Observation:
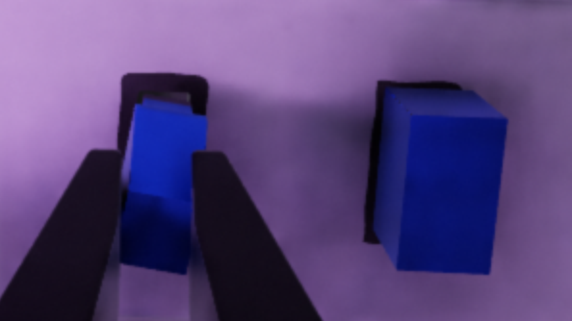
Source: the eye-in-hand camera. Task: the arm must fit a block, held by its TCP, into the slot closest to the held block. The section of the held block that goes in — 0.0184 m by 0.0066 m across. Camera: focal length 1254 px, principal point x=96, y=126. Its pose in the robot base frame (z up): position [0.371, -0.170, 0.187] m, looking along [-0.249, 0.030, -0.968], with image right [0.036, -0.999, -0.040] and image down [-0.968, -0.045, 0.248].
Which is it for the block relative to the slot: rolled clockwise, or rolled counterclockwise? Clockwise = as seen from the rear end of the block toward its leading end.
clockwise

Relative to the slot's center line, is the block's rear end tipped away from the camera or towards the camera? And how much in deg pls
away, 5 degrees

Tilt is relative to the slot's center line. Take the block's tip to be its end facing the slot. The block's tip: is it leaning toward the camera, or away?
toward

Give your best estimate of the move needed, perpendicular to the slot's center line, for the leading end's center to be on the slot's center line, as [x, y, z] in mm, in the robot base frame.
[-0.3, -0.8, 0.0]

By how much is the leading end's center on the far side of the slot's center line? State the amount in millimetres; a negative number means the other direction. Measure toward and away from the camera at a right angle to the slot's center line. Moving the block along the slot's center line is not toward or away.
-0.4

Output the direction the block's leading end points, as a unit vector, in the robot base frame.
[0.08, 0.01, -1.00]

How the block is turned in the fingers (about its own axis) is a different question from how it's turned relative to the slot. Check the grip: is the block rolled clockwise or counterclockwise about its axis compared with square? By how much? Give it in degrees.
clockwise, 10 degrees

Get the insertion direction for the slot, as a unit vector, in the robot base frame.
[0.00, 0.00, -1.00]

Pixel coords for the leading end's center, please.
x=155, y=158

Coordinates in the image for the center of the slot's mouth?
x=160, y=157

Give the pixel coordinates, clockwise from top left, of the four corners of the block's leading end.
x=144, y=93, x=190, y=101, x=165, y=221, x=120, y=213

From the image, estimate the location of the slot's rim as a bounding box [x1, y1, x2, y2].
[131, 89, 190, 224]

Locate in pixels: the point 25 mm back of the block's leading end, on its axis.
x=157, y=230

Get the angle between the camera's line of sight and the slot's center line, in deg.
16 degrees

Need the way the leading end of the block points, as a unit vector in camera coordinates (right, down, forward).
[0.03, -0.33, 0.94]

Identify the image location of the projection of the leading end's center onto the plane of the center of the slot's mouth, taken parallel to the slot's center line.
x=154, y=155
